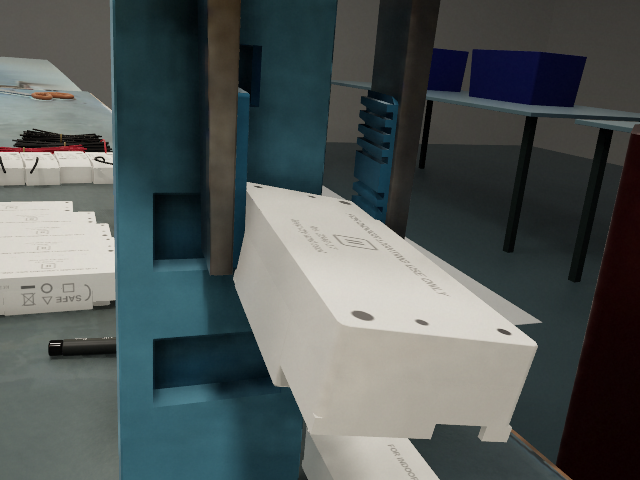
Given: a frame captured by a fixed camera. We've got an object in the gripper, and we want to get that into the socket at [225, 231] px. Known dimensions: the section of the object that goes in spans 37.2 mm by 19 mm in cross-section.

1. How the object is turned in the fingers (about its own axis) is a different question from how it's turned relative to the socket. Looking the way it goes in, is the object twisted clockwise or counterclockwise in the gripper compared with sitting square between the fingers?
It's twisted clockwise in the gripper.
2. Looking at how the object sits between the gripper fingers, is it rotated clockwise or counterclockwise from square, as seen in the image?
Clockwise
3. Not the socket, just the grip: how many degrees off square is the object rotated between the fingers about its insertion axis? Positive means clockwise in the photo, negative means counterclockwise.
10°
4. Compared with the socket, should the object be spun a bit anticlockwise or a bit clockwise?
anticlockwise
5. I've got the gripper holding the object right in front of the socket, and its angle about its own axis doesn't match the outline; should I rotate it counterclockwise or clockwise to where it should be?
Rotate it 9° counterclockwise.
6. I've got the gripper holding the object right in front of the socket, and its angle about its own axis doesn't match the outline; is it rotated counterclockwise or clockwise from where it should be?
It's rotated 9° clockwise from where it should be.
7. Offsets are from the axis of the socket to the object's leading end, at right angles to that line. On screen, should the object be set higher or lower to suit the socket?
lower
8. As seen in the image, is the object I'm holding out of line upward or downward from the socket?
upward
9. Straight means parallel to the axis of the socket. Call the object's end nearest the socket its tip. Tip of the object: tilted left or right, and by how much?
Right by 3°
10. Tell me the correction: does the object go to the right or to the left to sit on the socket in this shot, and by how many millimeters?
To the left, 20 millimeters
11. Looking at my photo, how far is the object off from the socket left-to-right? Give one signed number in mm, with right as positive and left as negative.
+20 mm
